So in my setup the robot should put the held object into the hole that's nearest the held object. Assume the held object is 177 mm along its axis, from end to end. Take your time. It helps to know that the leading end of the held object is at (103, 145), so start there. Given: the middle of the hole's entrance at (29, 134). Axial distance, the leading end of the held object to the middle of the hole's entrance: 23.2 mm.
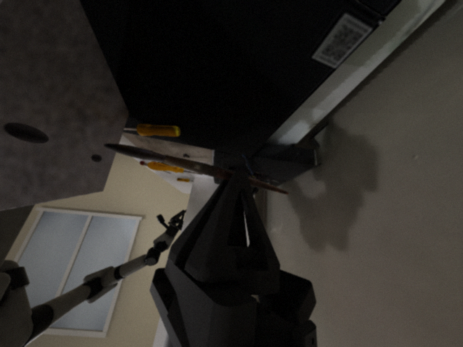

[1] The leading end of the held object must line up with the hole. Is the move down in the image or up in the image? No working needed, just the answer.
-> Down
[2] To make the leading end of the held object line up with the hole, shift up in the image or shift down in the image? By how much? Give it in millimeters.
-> 3.5 mm down
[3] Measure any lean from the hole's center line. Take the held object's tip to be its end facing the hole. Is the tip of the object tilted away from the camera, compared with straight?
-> No
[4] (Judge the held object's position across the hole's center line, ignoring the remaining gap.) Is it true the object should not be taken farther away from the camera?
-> Yes
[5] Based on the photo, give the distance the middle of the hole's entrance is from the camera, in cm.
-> 10.6 cm
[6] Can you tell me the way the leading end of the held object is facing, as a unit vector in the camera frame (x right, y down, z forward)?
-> [-0.78, -0.22, -0.59]
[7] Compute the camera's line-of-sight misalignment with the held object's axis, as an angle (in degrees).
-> 82
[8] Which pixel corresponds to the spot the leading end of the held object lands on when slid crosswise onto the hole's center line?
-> (99, 150)
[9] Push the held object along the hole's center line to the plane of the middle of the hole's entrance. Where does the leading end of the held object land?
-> (37, 127)
